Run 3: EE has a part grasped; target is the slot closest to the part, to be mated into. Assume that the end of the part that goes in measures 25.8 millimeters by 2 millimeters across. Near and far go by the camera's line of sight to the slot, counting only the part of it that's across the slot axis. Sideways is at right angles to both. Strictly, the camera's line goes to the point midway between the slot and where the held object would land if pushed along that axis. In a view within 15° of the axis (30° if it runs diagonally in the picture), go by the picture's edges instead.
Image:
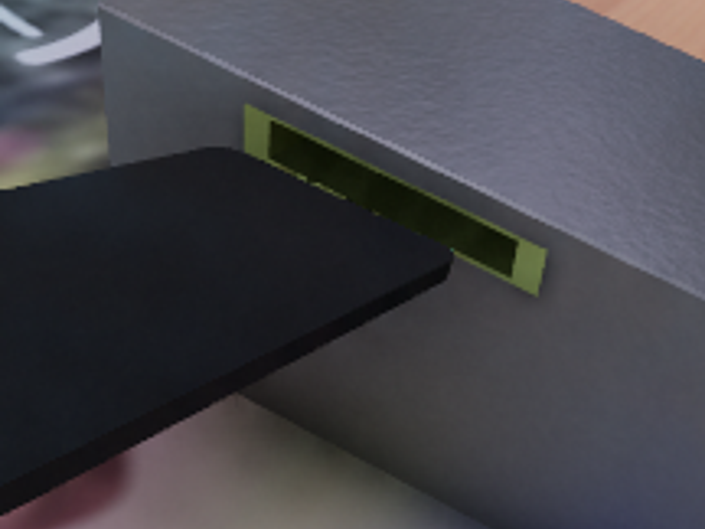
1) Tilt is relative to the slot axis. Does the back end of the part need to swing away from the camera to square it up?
Yes
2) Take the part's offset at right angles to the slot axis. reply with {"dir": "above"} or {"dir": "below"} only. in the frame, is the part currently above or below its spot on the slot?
{"dir": "above"}
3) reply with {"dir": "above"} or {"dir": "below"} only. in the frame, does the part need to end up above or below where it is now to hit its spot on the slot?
{"dir": "below"}
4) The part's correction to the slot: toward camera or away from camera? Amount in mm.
Away from camera, 3.3 mm.
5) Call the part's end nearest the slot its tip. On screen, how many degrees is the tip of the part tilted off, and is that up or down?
10.5°, down
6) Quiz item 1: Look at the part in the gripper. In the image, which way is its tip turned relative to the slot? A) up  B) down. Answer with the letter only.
B
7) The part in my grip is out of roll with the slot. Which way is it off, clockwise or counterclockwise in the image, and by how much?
Counterclockwise, by 2.1°.
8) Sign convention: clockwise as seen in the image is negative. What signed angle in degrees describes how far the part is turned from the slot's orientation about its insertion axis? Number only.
2.1
